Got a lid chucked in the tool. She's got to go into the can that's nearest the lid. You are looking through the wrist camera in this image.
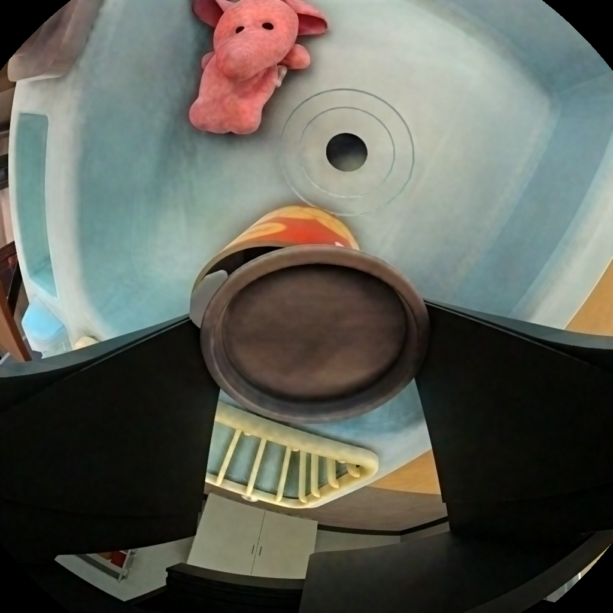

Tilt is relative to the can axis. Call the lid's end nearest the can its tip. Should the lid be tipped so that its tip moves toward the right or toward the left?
Its tip should move toward the right.
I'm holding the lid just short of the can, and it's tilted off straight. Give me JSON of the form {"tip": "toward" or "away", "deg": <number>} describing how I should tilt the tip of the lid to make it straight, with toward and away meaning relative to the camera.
{"tip": "toward", "deg": 3}
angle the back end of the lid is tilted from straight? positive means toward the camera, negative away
+3°
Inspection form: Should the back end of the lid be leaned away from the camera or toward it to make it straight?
The back end should be leaned 3° away from the camera.
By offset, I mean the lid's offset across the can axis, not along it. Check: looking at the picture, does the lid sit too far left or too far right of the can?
Too far right
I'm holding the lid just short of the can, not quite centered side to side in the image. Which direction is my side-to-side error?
Rightward.
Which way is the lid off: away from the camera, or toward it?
toward
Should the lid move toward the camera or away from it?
away
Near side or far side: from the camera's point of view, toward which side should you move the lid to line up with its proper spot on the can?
Far side
